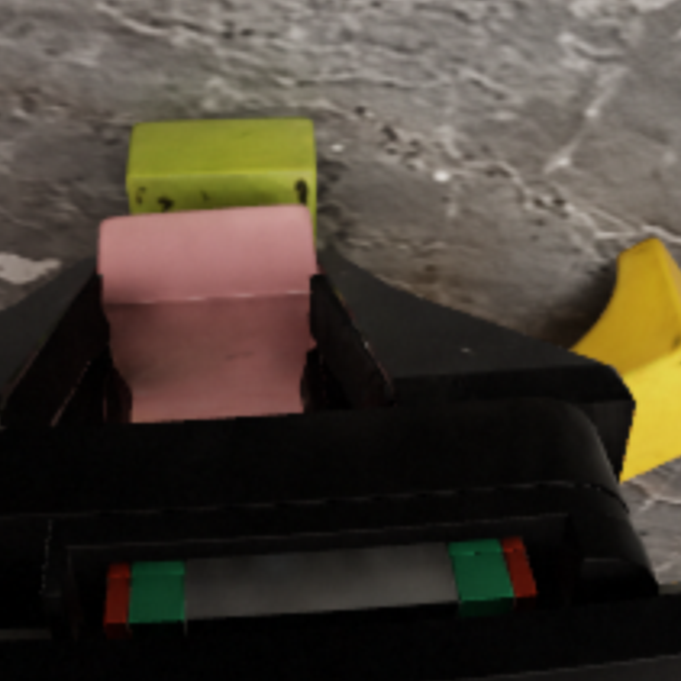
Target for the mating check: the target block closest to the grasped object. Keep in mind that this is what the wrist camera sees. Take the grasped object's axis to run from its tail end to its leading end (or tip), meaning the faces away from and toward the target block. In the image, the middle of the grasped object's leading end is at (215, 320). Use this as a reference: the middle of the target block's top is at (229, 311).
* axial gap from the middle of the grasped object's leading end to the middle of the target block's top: 1.06 cm

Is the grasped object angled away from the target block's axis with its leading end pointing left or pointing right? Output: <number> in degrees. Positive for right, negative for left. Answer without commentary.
-4

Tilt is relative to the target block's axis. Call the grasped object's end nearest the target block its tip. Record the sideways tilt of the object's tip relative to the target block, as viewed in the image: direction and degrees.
Left, 4°
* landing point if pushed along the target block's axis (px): (217, 274)

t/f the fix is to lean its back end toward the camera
true
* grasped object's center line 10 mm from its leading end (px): (218, 374)

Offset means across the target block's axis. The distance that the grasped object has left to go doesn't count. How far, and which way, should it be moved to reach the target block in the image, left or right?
2.3 mm right

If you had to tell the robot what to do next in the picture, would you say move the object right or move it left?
I'd say move it right.

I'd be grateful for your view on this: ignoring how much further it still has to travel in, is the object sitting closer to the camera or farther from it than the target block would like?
closer
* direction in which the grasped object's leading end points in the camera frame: [-0.02, -0.86, 0.52]
